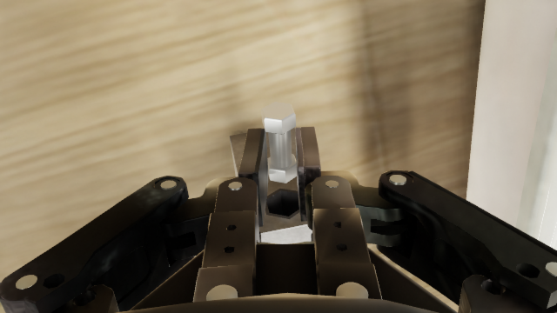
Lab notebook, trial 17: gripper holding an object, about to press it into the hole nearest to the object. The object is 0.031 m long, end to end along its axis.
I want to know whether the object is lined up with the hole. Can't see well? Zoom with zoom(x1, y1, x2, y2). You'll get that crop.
zoom(200, 100, 370, 270)
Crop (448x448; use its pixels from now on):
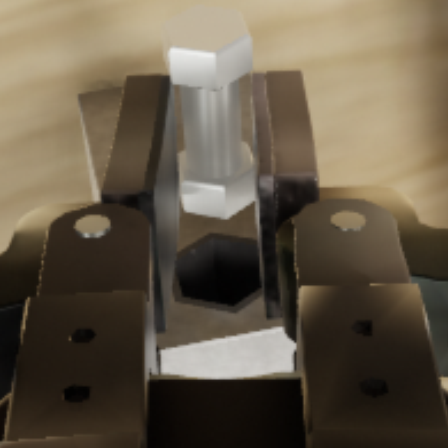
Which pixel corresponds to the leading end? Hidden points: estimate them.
(217, 193)
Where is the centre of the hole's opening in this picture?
(222, 271)
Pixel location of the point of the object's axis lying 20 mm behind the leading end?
(209, 91)
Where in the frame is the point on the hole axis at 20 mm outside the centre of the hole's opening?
(214, 172)
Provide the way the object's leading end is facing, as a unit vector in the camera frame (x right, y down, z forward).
[0.06, 0.77, 0.63]
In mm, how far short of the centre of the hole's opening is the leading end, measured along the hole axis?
10.2 mm
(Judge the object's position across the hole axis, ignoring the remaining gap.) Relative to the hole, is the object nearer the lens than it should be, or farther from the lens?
Farther
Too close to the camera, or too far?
Too far.
